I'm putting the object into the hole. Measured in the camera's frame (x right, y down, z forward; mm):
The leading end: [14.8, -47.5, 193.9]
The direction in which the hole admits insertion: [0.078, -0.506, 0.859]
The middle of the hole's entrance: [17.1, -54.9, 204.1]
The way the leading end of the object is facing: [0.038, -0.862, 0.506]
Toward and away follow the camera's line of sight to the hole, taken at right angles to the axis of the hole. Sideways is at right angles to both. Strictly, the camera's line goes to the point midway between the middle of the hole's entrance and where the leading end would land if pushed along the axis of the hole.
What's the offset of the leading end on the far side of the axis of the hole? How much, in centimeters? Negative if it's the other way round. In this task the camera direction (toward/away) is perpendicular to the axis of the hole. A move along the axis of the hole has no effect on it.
0.11
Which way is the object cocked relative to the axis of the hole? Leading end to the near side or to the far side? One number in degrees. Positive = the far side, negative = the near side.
-29
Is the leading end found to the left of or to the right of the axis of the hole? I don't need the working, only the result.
left
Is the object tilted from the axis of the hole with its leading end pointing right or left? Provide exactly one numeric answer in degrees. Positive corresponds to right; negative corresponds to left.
-1
